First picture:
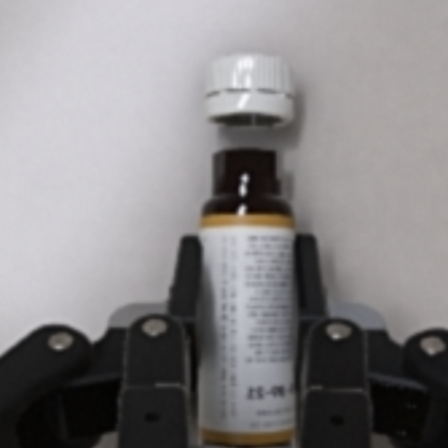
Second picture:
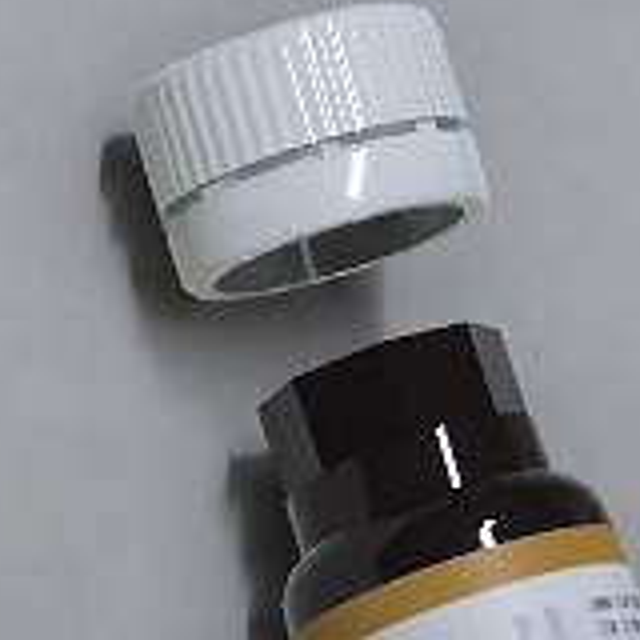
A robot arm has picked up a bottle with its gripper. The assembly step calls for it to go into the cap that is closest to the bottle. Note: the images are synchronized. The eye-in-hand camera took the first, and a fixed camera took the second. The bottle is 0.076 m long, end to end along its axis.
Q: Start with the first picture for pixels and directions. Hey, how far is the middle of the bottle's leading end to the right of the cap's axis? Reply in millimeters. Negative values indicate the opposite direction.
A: 0

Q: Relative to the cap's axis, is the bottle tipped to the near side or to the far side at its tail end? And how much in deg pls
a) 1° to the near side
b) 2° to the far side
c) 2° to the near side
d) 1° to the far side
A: c

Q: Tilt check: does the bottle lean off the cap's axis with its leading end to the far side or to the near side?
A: far side

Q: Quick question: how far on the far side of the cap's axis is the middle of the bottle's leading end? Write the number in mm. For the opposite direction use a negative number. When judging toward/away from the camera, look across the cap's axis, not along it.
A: 0
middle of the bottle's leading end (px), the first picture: (248, 154)
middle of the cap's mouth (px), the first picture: (249, 120)
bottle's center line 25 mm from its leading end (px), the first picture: (247, 253)
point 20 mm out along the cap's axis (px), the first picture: (247, 198)
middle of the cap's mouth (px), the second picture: (338, 249)
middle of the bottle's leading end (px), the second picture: (377, 367)
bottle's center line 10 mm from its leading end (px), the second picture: (423, 500)
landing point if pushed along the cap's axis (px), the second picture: (340, 248)
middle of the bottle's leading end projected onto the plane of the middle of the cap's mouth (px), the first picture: (248, 120)

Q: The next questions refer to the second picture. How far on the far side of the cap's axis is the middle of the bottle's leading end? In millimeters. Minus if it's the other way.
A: 0
